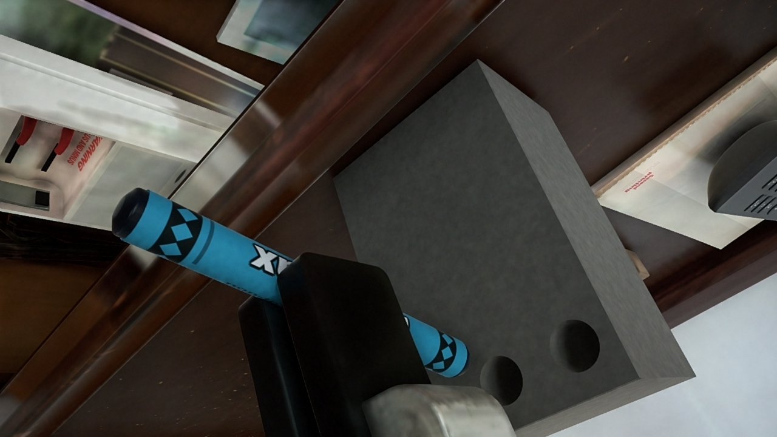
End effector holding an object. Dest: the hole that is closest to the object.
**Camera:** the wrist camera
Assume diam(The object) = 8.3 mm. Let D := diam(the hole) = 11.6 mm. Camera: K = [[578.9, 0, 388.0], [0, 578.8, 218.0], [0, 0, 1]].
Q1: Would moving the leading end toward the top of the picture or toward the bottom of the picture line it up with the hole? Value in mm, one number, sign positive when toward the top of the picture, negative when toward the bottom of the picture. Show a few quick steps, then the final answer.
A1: Leading end at x=461, y=362, hole at x=500, y=380
Gap along the axis ≈ 17.8 mm
Pushed straight in, it lands at x=501, y=363
Its miss has a component of 17.5 px toward the top of the picture
Scale that way ≈ 4.3 px/mm
Offset = 17.5 / 4.3 = 4.1 mm
Answer: -4.1
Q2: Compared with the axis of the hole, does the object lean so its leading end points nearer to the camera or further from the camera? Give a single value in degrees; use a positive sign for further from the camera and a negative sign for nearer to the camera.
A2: -8
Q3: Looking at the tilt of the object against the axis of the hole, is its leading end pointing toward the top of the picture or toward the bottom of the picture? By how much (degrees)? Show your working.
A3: Leading end at x=461, y=362
50 mm back along its center line: x=272, y=277
If it were straight, that would be at x=283, y=358
The difference has a component of 85.3 px toward the top of the picture
At about 6.21 px/mm, that's 85.3 / 6.21 = 13.7 mm
Its back end leans asin(13.7 / 50) = 16° that way, so its leading end points toward the bottom of the picture
Answer: 16° down
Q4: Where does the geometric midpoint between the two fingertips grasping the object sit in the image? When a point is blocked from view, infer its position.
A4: x=310, y=287
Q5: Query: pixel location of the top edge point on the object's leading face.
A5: x=463, y=346
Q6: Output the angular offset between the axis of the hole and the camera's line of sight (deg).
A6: 29
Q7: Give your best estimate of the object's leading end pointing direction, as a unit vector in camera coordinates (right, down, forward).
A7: [0.71, 0.43, 0.55]
